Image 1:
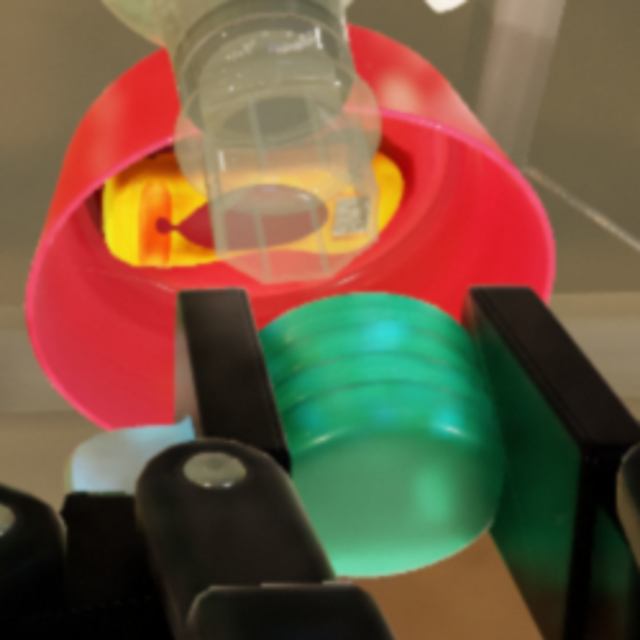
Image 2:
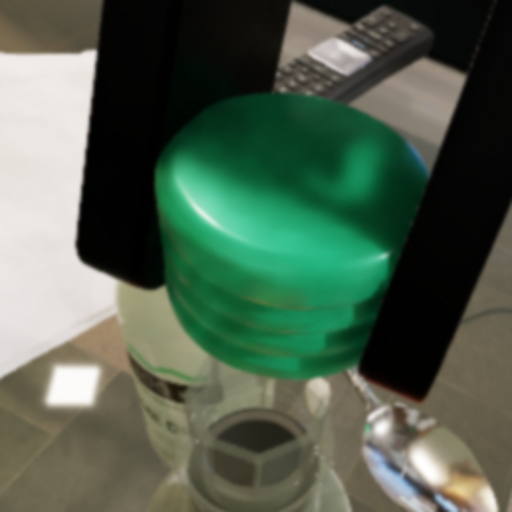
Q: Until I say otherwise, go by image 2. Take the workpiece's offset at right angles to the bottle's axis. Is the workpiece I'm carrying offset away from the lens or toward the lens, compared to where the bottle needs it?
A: It's offset away from the lens.
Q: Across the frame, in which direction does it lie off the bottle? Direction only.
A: right
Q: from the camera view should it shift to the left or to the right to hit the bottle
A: to the left
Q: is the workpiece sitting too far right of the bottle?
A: yes
